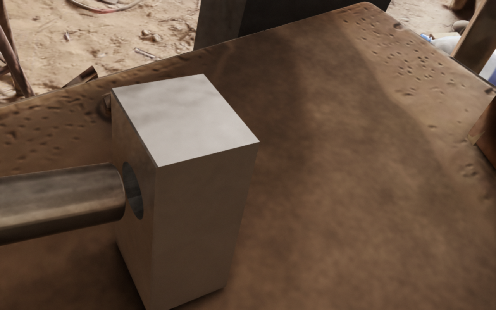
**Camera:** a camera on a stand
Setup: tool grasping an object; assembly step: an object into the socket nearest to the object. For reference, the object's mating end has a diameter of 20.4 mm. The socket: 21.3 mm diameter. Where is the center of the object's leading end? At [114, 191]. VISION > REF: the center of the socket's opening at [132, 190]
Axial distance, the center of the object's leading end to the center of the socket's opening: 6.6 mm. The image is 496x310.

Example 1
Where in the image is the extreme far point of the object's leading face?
[104, 193]
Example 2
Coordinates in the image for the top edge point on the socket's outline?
[124, 161]
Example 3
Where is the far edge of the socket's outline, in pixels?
[125, 192]
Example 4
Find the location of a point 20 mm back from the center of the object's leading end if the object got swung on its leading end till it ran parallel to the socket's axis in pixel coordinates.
[52, 207]
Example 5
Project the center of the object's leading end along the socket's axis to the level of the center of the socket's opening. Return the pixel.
[133, 186]
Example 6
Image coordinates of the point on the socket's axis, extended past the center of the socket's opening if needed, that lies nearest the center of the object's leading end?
[113, 195]
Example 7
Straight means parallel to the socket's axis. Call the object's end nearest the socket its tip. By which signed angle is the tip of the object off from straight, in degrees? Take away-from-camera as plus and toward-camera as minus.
+8°
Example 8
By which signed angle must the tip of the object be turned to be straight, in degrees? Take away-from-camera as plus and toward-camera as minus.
-8°
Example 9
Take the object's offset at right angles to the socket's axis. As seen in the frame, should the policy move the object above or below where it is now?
Below
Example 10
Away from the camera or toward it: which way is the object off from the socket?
toward
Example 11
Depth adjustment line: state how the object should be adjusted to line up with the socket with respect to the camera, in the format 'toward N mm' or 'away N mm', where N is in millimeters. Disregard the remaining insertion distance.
away 2 mm
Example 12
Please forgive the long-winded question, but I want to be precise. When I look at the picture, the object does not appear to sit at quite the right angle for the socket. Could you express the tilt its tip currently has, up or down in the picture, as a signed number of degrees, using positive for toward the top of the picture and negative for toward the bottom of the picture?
-5°
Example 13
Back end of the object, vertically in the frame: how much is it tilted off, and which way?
5°, up
